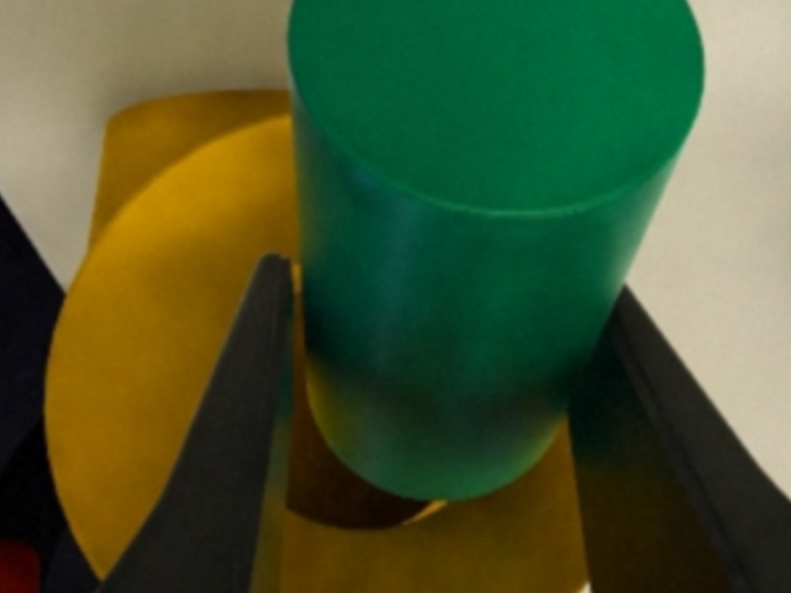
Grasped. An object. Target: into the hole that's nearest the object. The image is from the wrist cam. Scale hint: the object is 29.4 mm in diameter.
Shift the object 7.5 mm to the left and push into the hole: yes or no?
No. Tilt the object's back end 7° to the right and 13° toward the bottom of the picture, pivoting on its leading end. Then make that move, and push it straight in.
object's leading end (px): (439, 375)
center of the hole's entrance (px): (366, 385)
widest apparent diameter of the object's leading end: 262 px
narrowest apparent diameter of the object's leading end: 241 px
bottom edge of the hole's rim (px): (360, 530)
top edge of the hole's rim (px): (372, 249)
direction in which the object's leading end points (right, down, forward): [-0.14, 0.50, 0.86]
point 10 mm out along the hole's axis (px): (380, 369)
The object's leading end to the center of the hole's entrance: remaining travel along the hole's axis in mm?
Unclear when looking along the axis: roughly 0 to 15 mm. A side view would help.
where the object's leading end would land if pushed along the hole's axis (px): (431, 382)
